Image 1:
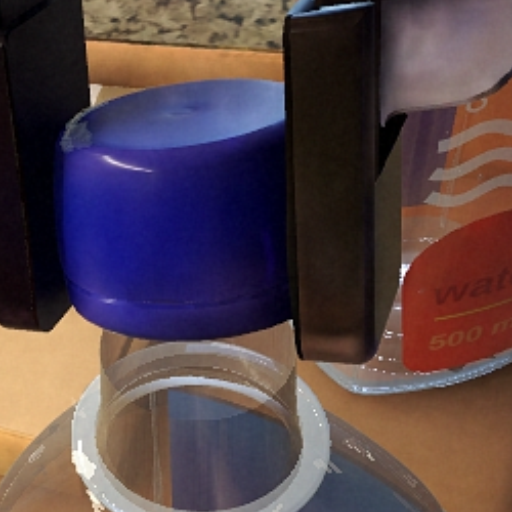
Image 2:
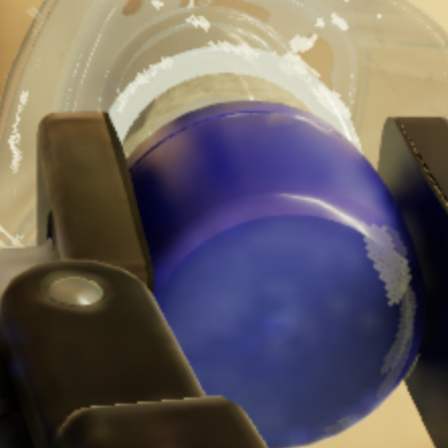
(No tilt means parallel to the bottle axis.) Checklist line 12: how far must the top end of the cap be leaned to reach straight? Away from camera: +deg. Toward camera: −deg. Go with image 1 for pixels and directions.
-22°
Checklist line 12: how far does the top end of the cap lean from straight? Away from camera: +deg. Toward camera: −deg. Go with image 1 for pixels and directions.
22°
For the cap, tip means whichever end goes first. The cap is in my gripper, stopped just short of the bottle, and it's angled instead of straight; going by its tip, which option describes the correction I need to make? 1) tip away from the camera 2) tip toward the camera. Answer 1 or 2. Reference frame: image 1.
1
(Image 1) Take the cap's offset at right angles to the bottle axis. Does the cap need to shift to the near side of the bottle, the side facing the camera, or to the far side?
near
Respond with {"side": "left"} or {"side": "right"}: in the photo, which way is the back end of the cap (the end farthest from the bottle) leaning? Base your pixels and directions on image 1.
{"side": "left"}
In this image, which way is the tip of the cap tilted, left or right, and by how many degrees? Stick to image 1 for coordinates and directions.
Right, 3 degrees
